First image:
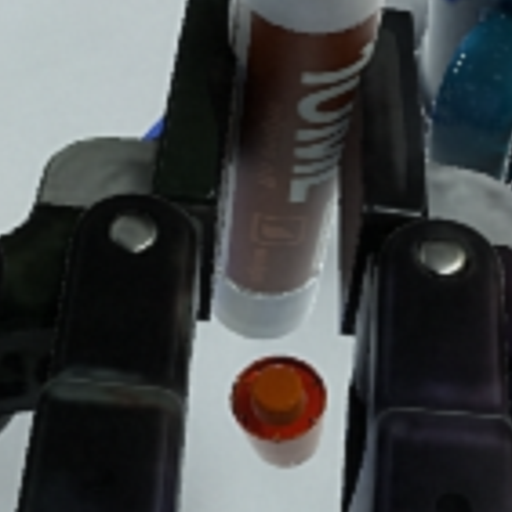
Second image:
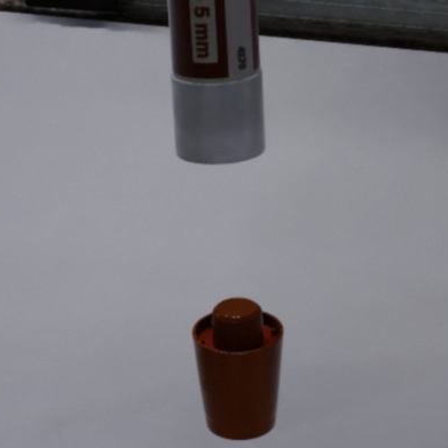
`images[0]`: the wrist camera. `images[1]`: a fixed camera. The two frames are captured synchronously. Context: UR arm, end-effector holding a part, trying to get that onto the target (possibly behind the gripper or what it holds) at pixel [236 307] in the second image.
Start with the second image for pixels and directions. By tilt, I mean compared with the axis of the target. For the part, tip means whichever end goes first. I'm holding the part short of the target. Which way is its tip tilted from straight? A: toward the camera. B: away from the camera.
A
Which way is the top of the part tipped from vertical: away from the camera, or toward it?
away
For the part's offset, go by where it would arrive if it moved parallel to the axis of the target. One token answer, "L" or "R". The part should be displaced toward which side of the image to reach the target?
R
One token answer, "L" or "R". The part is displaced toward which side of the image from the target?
L
